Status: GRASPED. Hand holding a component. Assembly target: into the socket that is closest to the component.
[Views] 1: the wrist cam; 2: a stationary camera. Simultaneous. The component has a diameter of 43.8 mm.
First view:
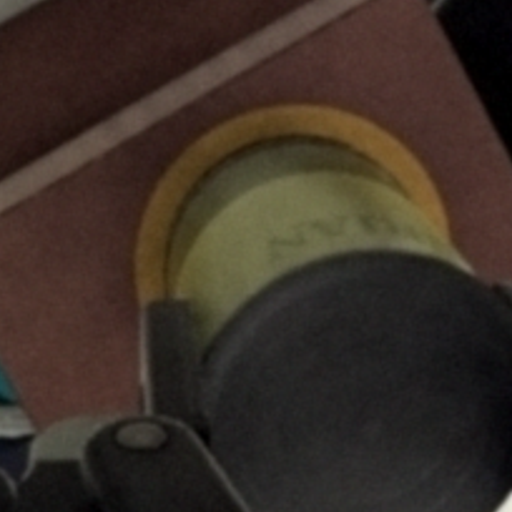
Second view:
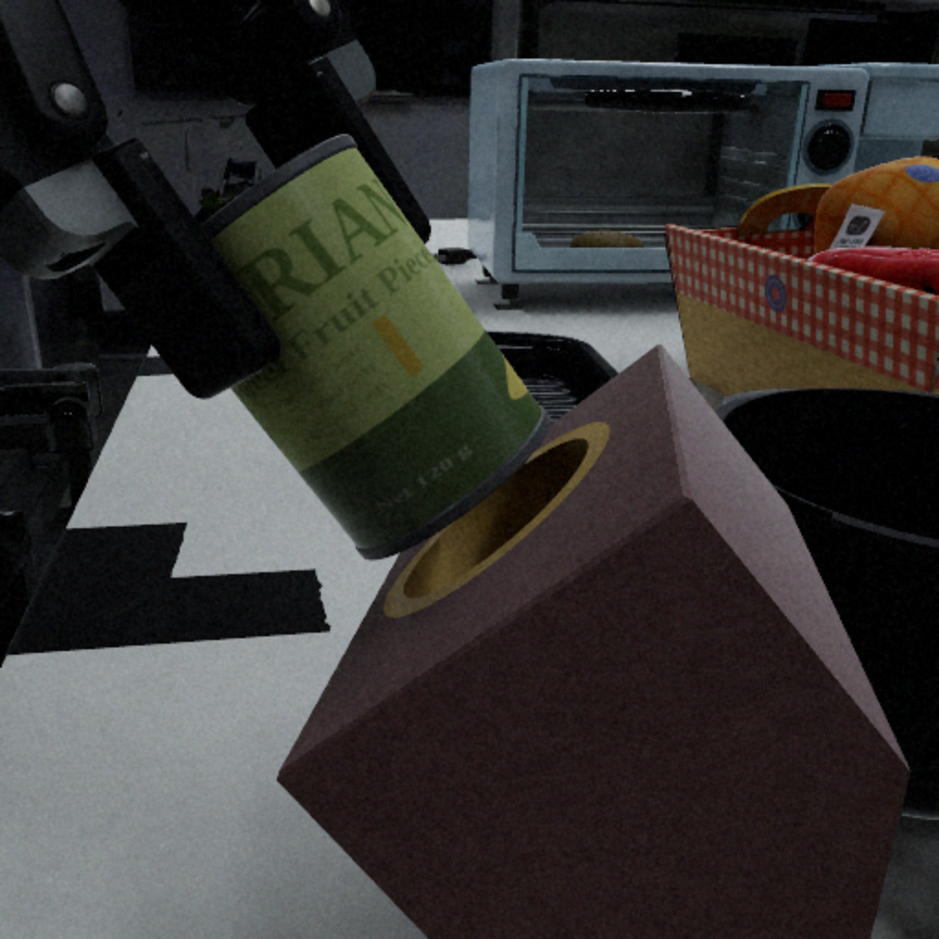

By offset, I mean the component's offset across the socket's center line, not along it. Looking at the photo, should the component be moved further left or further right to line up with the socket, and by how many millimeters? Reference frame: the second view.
Further right, 2 mm
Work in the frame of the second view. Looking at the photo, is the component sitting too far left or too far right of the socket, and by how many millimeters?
Too far left, 2 mm
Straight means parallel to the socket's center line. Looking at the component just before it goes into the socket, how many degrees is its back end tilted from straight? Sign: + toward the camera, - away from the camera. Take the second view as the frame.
+4°
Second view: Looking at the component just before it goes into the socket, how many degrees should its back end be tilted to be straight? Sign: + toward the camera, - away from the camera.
-4°
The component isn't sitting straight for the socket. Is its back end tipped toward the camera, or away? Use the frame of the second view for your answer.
Toward
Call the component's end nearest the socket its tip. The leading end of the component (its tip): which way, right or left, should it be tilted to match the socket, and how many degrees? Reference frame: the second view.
Right, 3°
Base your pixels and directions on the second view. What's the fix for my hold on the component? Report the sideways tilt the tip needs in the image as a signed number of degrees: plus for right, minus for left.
3°
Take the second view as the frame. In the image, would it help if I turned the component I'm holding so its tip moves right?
Yes
